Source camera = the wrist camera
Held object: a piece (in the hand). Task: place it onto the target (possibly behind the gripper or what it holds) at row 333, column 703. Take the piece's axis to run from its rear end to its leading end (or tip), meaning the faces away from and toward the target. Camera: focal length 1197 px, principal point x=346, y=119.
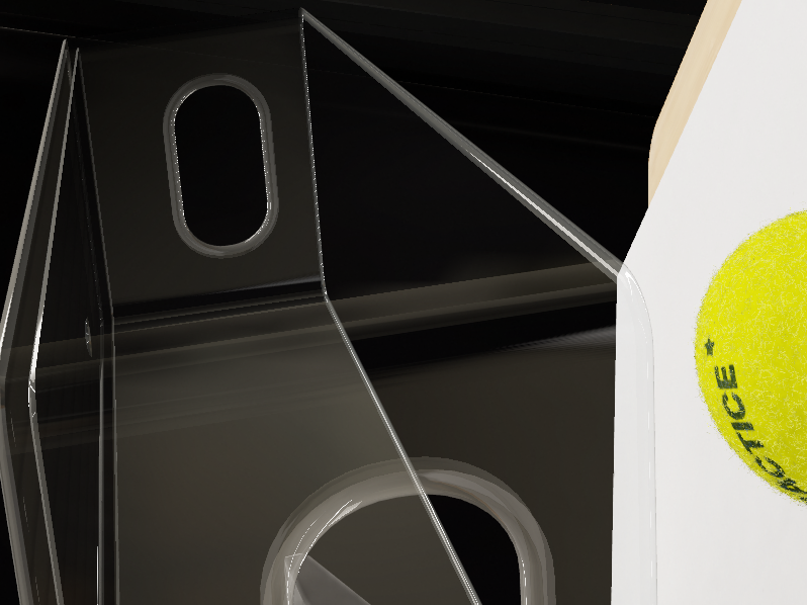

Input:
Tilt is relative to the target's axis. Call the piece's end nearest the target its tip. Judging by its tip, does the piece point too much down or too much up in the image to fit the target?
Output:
up

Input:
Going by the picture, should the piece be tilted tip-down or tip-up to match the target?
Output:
tip-down

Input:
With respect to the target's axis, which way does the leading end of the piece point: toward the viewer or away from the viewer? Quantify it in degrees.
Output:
11 degrees away

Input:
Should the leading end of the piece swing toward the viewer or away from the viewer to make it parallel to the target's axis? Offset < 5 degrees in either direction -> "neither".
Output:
Toward

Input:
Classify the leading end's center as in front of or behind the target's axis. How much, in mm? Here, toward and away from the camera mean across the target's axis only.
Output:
0.5 mm behind

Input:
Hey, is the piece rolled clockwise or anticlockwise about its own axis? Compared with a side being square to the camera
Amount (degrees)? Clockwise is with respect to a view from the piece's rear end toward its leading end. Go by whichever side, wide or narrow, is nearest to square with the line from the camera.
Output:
22 degrees clockwise
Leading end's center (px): x=407, y=291
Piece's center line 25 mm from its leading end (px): x=297, y=307
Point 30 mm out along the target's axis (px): x=566, y=313
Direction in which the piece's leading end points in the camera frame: [0.98, -0.12, 0.17]
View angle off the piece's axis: 78 degrees
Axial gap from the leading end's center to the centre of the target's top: 65.3 mm
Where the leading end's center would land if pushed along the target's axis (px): x=702, y=335
